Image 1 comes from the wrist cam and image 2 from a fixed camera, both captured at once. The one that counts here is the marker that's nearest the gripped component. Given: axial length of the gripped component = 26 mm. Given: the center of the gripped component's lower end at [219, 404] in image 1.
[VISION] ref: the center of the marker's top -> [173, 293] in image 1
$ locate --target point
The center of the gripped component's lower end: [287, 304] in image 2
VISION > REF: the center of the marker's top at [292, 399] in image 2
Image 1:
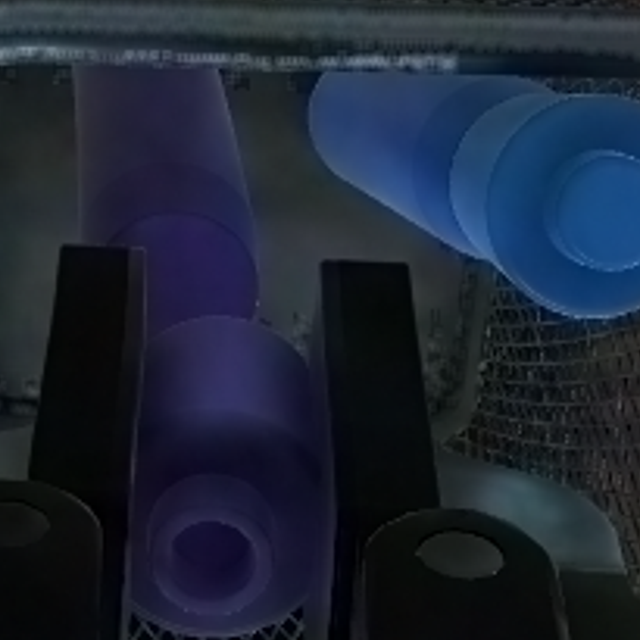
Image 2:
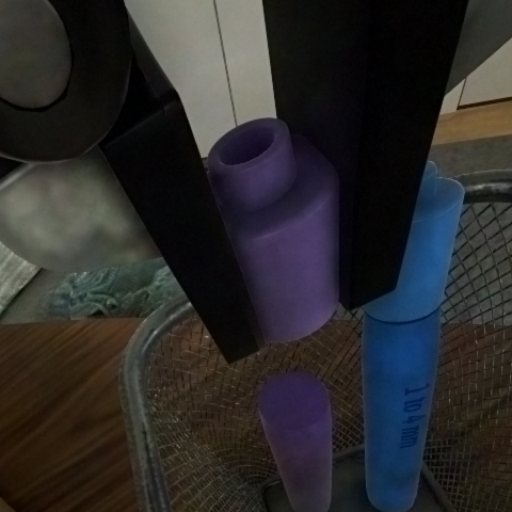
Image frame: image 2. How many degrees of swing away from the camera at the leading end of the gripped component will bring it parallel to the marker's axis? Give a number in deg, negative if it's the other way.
-3
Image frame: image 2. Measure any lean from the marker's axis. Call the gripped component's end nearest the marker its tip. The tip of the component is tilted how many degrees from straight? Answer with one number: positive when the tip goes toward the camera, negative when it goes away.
-3°
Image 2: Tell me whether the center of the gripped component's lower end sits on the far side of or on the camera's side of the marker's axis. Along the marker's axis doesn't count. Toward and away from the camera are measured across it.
Far side
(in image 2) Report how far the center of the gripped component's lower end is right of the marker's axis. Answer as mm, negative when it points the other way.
+1.1
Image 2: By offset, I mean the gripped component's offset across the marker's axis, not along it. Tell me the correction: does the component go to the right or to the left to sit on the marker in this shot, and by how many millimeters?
To the left, 1.1 millimeters
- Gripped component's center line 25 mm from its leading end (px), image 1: [214, 553]
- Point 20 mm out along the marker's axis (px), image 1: [190, 381]
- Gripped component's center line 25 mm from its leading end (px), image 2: [249, 151]
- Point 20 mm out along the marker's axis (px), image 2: [285, 345]
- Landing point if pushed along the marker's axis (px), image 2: [296, 391]
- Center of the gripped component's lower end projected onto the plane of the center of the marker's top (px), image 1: [192, 277]
